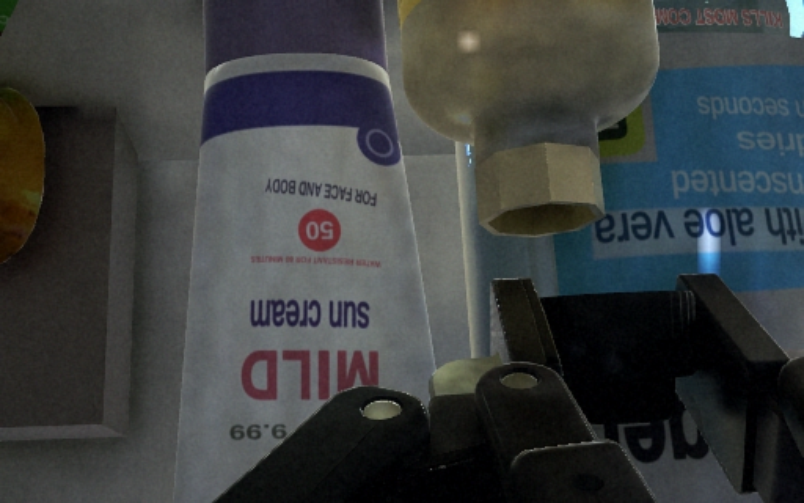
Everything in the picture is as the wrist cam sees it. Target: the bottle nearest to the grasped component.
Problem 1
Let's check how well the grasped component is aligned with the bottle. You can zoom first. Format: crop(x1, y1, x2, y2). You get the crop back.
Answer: crop(324, 23, 804, 503)
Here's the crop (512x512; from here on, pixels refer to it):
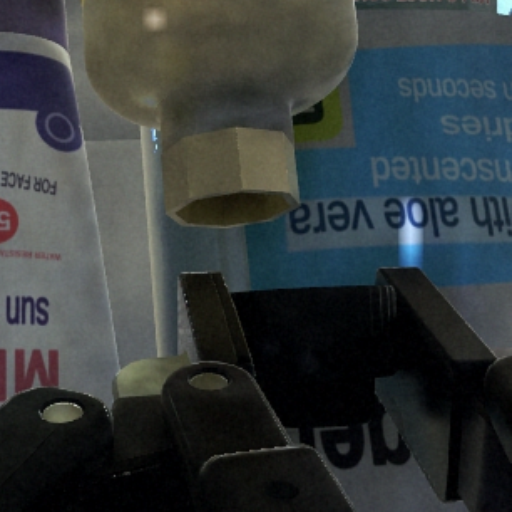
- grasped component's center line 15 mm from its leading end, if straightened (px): (315, 385)
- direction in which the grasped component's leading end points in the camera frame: [-0.04, -0.99, 0.10]

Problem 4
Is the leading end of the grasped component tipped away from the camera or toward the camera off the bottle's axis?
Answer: toward

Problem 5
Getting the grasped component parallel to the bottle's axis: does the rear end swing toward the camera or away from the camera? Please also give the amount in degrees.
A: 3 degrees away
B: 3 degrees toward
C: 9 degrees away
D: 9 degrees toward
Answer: D
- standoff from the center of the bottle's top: 14.6 mm
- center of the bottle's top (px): (233, 210)
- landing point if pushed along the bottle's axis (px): (295, 202)

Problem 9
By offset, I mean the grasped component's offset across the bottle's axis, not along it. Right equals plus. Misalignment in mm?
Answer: 10.0 mm
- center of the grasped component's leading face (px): (304, 290)

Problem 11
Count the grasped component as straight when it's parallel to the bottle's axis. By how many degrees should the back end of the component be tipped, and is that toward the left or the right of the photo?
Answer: 2°, toward the right.

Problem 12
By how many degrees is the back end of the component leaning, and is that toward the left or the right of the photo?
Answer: 2°, toward the left.
